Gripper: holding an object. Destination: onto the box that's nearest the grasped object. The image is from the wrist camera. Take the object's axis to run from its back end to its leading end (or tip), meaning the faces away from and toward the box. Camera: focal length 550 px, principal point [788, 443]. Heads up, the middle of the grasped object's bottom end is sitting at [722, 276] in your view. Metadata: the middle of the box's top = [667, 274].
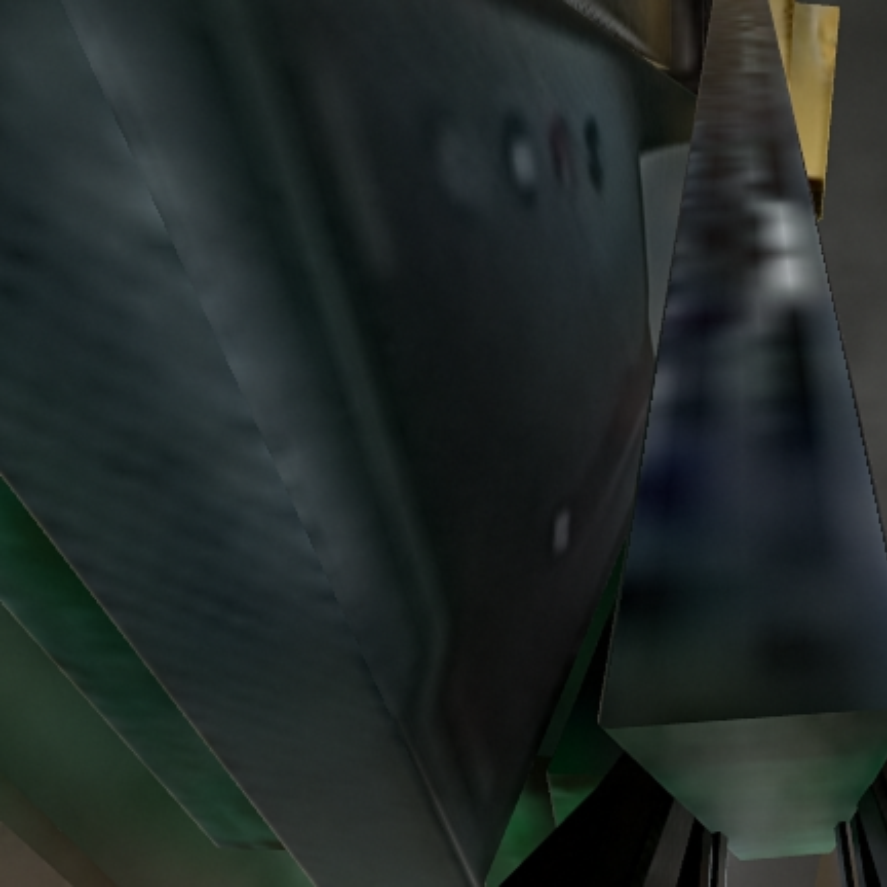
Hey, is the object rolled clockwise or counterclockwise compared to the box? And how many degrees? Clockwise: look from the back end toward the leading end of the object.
19 deg counterclockwise
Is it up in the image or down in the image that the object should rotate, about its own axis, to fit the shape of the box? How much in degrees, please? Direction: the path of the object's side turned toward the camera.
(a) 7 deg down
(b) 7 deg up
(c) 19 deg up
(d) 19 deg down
c
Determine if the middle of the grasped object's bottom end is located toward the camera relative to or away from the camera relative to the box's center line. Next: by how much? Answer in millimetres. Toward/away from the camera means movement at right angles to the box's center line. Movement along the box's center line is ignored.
Hard to tell from this view: probably between 5 mm toward and 11 mm away. A closer look or another angle would help.
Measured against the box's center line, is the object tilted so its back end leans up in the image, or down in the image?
Up
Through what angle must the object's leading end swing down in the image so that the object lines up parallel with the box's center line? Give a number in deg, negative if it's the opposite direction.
-7
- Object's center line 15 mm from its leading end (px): [768, 274]
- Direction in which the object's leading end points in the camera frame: [-1.00, 0.06, -0.03]
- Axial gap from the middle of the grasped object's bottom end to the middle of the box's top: 18 mm
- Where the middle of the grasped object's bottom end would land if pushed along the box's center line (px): [666, 272]
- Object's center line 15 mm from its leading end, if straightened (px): [768, 279]
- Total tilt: 7 deg
